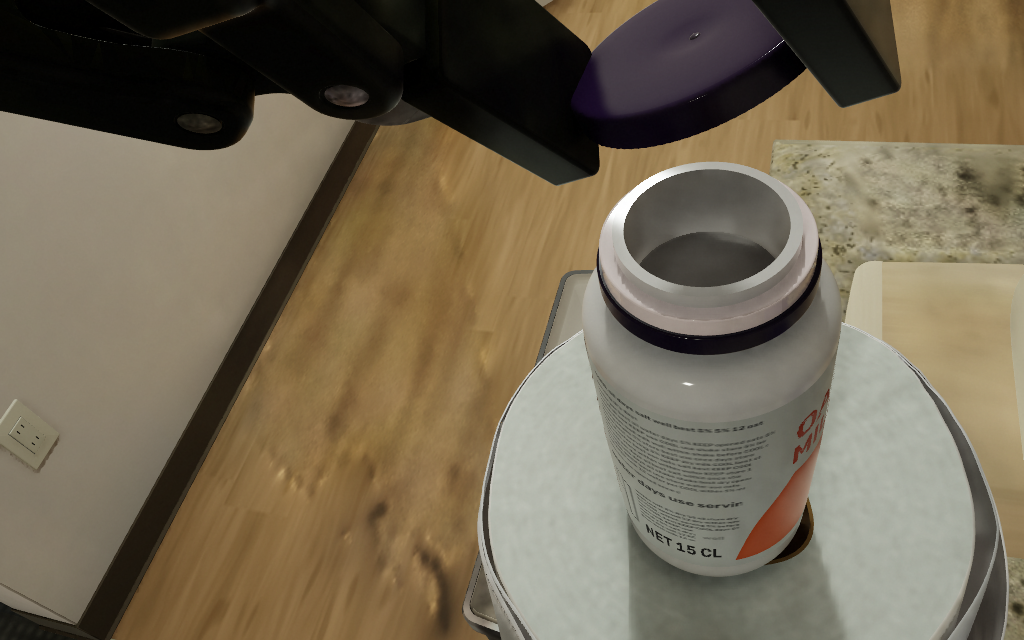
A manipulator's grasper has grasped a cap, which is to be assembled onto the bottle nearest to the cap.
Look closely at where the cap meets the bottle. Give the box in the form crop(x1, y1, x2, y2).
crop(450, 0, 930, 480)
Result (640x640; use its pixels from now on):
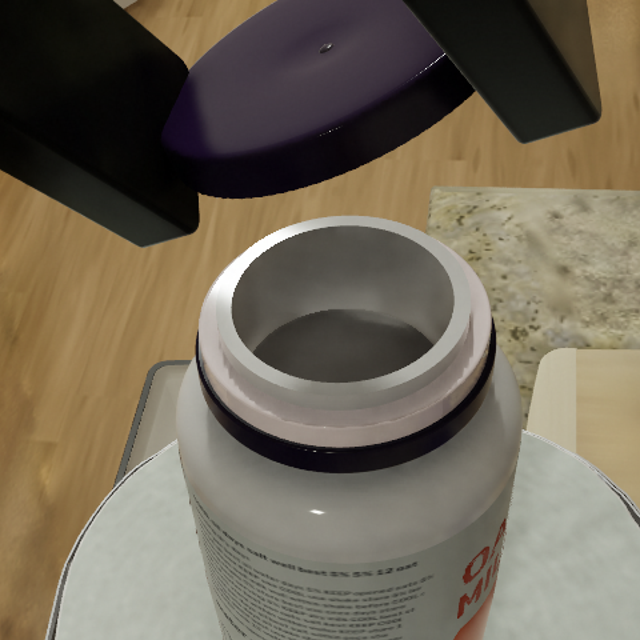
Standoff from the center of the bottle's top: 32.7 mm
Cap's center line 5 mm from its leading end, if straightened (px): (335, 45)
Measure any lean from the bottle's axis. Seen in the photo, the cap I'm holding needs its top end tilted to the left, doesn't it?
No
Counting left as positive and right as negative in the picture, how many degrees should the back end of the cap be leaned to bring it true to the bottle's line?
-20°
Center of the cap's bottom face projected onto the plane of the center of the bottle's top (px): (341, 298)
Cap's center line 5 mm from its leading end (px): (318, 44)
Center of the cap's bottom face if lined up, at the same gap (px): (334, 85)
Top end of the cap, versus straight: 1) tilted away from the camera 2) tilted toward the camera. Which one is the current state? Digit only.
1
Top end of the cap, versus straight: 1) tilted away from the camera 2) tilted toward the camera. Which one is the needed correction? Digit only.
2
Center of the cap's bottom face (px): (336, 85)
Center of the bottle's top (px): (340, 298)
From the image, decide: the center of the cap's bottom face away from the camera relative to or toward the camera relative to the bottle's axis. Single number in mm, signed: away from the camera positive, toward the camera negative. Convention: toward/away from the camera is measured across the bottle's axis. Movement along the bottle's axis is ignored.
-0.1
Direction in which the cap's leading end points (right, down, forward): [0.49, 0.69, 0.53]
